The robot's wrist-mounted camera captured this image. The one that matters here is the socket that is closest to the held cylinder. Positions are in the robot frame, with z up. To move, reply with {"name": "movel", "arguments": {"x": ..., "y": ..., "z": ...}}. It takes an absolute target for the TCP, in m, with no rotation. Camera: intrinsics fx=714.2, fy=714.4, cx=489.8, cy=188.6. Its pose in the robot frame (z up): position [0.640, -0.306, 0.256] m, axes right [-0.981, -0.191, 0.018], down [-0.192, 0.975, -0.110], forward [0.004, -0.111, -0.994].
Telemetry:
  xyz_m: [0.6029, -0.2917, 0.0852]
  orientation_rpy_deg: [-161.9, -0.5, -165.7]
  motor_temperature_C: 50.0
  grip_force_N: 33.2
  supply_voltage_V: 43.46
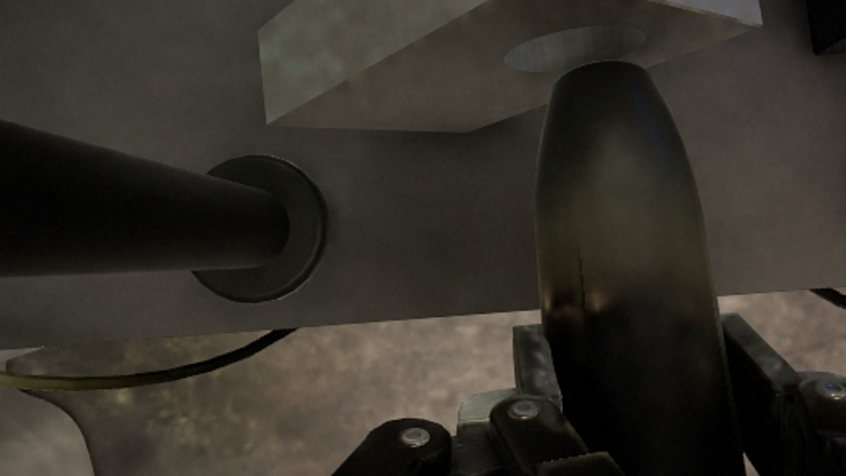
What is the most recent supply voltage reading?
43.46 V
